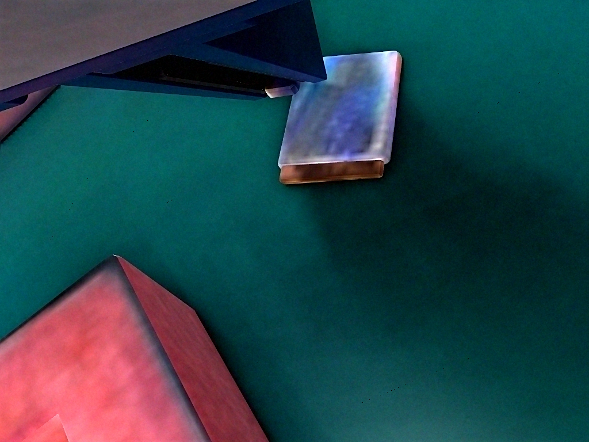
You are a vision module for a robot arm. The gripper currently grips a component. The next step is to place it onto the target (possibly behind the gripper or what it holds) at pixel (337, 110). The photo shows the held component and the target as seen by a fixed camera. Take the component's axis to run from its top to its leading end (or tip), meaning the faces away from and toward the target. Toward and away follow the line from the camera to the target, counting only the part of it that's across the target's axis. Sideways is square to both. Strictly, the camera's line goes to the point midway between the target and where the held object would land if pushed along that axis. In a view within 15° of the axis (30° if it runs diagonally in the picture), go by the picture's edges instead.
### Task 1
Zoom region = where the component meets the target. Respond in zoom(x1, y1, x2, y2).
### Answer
zoom(200, 0, 470, 270)
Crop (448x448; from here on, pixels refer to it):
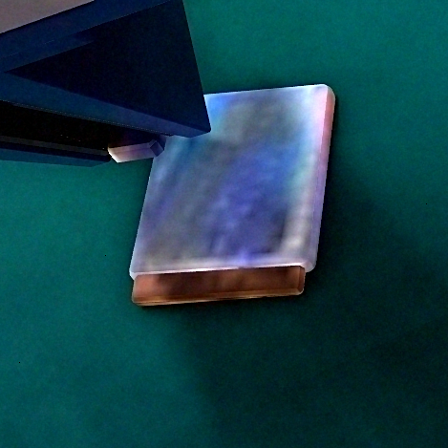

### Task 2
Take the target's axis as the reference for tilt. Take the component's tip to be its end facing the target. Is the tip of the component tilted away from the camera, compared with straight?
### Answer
No

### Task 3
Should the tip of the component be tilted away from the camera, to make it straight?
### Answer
Yes

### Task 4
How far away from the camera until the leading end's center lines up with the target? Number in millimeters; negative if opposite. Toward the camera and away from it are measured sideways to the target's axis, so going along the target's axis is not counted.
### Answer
-7

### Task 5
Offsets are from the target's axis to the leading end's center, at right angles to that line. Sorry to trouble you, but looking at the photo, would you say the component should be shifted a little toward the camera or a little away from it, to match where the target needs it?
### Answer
toward

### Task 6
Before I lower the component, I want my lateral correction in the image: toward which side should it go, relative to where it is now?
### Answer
The right.

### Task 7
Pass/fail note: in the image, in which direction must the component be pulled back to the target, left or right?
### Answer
Right
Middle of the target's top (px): (227, 183)
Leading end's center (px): (145, 123)
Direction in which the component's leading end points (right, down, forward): [0.43, 0.47, 0.77]
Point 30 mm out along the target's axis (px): (150, 57)
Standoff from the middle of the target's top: 13 mm
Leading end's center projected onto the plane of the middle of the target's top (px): (179, 173)
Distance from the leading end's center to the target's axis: 9 mm
